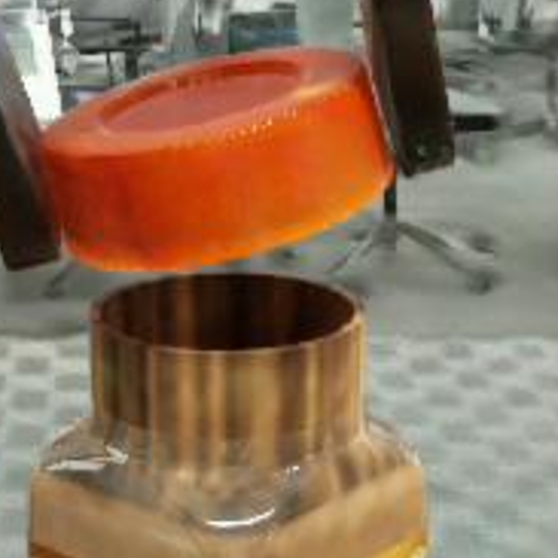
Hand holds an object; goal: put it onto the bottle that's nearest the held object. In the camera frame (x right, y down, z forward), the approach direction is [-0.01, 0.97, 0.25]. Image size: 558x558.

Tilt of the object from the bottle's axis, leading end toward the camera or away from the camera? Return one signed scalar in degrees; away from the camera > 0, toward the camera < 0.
3.5

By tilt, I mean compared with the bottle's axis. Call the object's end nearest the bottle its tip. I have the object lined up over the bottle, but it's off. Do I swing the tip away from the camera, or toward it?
Toward the camera.

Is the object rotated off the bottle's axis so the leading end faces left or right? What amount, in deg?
Right, 13.4°

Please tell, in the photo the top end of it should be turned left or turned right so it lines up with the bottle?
right

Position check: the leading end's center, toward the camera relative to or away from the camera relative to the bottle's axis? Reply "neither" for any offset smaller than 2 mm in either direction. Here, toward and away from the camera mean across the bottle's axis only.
neither
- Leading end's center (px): (229, 204)
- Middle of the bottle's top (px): (229, 308)
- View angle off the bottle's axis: 72.4°
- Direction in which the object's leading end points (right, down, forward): [0.21, 0.92, 0.32]
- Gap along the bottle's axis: 14.3 mm
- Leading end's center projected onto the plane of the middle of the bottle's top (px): (230, 307)
